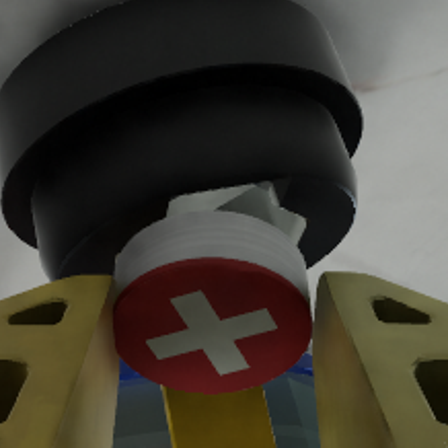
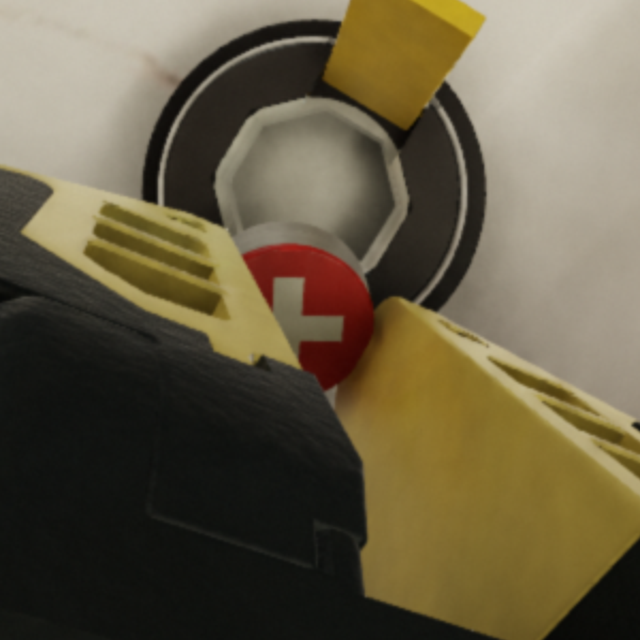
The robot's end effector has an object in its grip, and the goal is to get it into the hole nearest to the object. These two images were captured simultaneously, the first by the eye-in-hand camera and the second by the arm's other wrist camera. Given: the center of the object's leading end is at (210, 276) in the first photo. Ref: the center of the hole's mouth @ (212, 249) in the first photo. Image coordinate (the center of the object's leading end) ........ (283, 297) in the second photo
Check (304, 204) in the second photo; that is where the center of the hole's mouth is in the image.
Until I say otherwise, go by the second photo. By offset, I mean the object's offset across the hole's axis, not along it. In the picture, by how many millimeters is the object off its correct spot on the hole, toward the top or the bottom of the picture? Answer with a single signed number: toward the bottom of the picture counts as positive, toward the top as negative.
+12.0 mm
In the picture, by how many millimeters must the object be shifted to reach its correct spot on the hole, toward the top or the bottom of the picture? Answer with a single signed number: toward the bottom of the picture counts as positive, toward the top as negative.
-12.0 mm
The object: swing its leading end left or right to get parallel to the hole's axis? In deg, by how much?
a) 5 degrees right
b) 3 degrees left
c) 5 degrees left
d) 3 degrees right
a
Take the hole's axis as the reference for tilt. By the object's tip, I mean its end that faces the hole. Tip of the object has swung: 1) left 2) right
1
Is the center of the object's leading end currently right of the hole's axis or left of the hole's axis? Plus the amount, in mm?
left, 2.6 mm
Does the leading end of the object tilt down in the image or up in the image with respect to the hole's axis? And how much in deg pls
up, 23 degrees
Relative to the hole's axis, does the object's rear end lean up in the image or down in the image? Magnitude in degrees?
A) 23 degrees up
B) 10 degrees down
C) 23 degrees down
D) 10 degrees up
C
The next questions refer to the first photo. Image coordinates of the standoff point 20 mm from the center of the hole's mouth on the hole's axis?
(255, 402)
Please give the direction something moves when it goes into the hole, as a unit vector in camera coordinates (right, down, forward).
[-0.25, -0.78, 0.57]
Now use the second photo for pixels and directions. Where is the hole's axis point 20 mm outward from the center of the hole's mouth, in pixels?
(299, 204)
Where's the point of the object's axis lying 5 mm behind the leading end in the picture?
(285, 315)
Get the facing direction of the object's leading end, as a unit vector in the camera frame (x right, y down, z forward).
[-0.06, -0.44, 0.90]
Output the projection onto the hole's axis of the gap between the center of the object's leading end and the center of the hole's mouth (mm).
8.3 mm
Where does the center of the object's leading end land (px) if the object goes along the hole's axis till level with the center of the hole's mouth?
(286, 291)
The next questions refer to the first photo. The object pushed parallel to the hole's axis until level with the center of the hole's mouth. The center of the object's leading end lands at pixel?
(193, 213)
